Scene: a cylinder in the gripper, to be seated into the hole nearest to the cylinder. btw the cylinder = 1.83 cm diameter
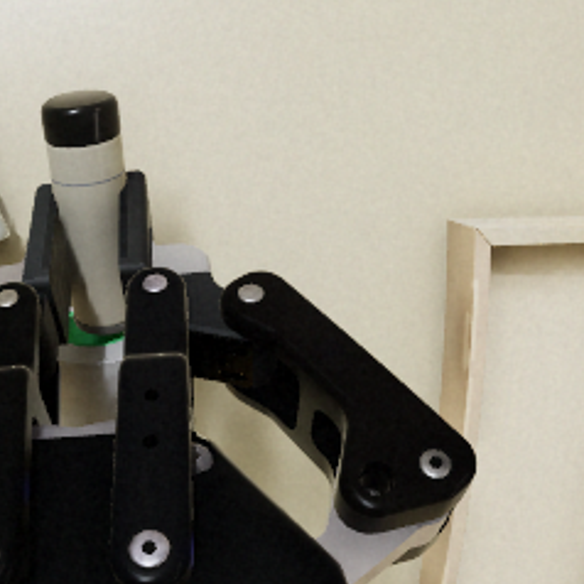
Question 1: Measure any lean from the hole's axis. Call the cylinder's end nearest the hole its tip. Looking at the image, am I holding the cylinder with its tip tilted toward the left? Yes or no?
Yes
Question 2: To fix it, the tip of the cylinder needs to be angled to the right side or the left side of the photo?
It needs to be angled to the right side.
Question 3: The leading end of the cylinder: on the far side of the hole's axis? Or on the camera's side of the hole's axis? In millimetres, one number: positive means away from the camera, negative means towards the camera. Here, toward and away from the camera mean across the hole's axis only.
-5.0
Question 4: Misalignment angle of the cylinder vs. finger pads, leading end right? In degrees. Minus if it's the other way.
-1
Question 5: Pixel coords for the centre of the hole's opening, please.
(101, 322)
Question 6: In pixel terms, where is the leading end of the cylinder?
(107, 316)
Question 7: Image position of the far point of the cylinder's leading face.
(103, 299)
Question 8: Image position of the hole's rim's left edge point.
(63, 330)
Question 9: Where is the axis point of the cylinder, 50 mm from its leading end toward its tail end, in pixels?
(83, 139)
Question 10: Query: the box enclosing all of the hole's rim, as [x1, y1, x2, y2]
[63, 302, 139, 344]
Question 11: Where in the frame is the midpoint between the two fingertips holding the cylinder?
(96, 208)
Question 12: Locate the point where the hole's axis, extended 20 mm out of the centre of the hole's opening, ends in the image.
(88, 258)
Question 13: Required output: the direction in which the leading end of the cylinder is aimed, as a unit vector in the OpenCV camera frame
[0.09, 0.82, 0.56]
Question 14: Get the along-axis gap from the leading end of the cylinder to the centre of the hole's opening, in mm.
4.3 mm
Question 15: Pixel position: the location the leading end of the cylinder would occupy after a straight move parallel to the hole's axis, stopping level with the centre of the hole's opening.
(110, 330)
